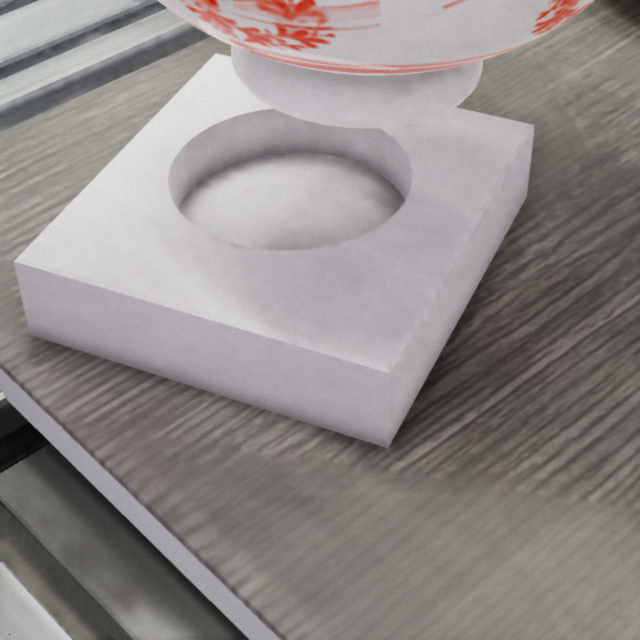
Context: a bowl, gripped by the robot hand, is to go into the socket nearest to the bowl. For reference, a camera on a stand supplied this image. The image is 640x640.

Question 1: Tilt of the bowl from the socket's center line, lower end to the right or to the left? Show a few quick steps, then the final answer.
Lower end at (355, 68)
10 mm back along its center line: (358, 22)
If it were straight, that would be at (356, 23)
The difference has a component of 2.9 px to the right
At about 5.19 px/mm, that's 2.9 / 5.19 = 0.6 mm
Its upper end leans asin(0.6 / 10) = 3° that way, so its lower end points to the left
Final answer: left
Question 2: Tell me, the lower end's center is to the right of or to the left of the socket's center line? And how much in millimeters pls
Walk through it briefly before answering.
Lower end at (355, 68), socket at (290, 173)
Gap along the axis ≈ 30.9 mm
Pushed straight in, it lands at (355, 194)
Its miss has a component of 64.8 px to the right
Scale that way ≈ 4.63 px/mm
Offset = 64.8 / 4.63 = 14.0 mm
Final answer: right, 14.0 mm
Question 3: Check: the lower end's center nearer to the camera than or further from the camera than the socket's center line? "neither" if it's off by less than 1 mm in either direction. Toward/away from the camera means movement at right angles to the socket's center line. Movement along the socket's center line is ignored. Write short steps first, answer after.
Lower end at (355, 68), socket at (290, 173)
Gap along the axis ≈ 30.9 mm
Pushed straight in, it lands at (355, 194)
Its miss has a component of 22.2 px nearer to the camera
Scale that way ≈ 2.74 px/mm
Offset = 22.2 / 2.74 = 8.1 mm
Final answer: nearer
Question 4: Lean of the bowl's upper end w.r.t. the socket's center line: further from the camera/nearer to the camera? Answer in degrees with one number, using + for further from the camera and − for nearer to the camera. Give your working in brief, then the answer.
If it were straight, the bowl would be seen about 59° from end-on
It's seen about 62° from end-on
Its upper end leans 62 - 59 = 3° further from the camera, so its lower end points nearer to the camera
Final answer: 3
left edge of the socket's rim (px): (168, 176)
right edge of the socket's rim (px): (412, 171)
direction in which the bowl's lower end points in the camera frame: [-0.04, 0.78, 0.63]
